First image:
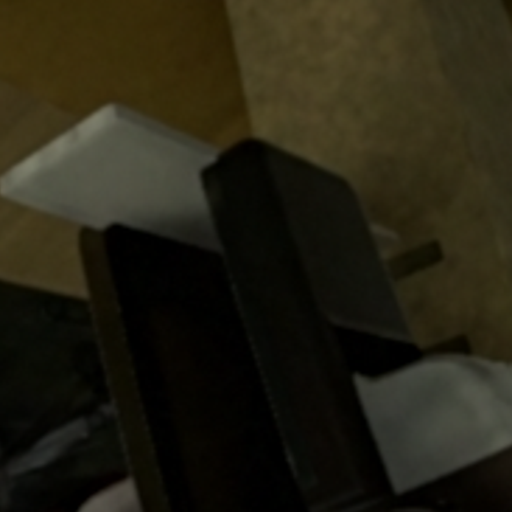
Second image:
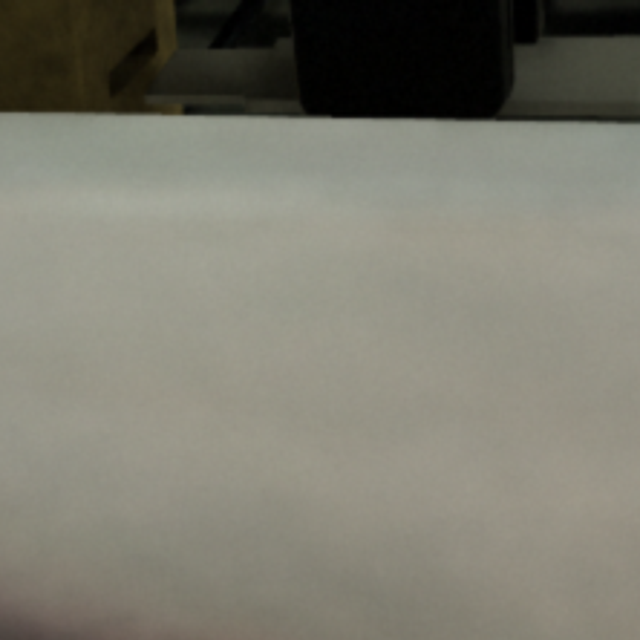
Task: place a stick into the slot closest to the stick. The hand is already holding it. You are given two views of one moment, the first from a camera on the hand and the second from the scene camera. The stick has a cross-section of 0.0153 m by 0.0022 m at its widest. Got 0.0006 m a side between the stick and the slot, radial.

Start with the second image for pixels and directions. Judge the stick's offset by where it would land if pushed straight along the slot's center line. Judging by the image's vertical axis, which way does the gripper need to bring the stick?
Up
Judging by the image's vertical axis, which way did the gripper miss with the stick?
Down
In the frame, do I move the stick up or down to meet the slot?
up
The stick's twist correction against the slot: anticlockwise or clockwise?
The twist correction is clockwise.
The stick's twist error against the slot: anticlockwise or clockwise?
The twist error is anticlockwise.
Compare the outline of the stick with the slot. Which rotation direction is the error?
Counterclockwise
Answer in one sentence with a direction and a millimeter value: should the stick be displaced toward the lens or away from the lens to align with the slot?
It should be displaced 2.4 mm toward the lens.
